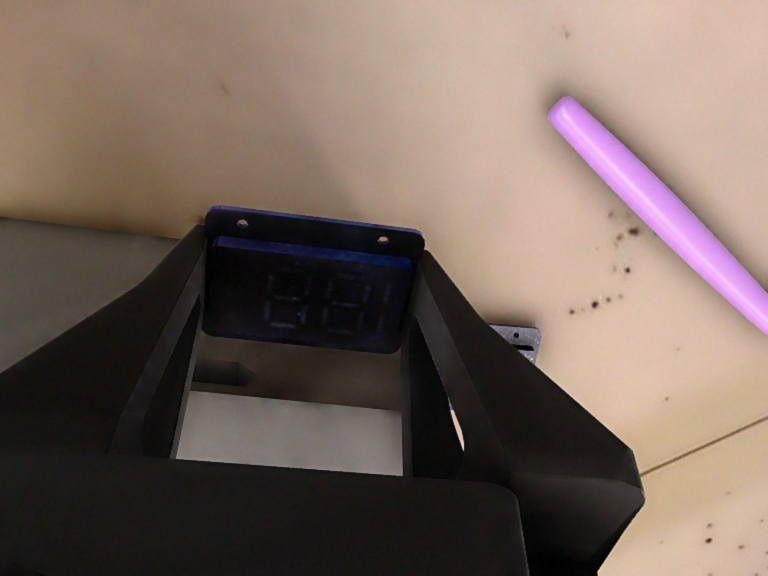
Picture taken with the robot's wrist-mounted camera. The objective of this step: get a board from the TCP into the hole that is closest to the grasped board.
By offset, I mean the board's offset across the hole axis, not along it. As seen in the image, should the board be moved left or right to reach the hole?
Left
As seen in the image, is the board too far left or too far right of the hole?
Too far right
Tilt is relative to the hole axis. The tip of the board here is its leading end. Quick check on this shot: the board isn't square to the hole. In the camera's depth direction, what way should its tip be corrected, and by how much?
Toward the camera, 12°
